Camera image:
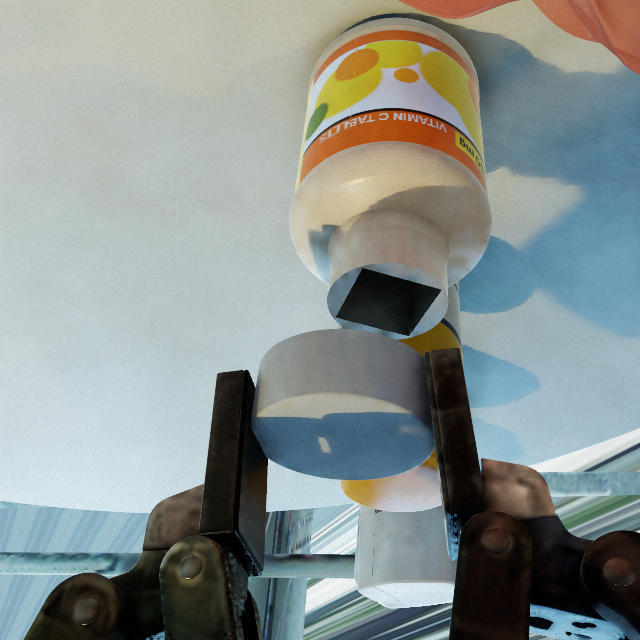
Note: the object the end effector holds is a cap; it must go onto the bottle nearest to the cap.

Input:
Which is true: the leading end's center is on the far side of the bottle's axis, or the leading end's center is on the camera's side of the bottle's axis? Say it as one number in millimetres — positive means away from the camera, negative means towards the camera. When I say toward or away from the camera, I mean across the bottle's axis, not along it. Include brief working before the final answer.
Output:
Leading end at [345, 380], bottle at [386, 304]
Gap along the axis ≈ 28.7 mm
Pushed straight on, it lands at [352, 283]
Its miss has a component of 18.7 px towards the camera
Scale that way ≈ 2.55 px/mm
Offset = 18.7 / 2.55 = 7.3 mm
Answer: -7.3

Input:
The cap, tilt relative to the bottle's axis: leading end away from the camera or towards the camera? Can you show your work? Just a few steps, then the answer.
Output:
If it were straight, the cap would be seen about 57° from end-on
It's seen about 58° from end-on
Its back end leans 58 - 57 = 1° away from the camera, so its leading end points towards the camera
Answer: Towards
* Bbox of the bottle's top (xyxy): [327, 263, 448, 339]
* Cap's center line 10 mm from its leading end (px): [343, 419]
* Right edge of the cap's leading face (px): [433, 384]
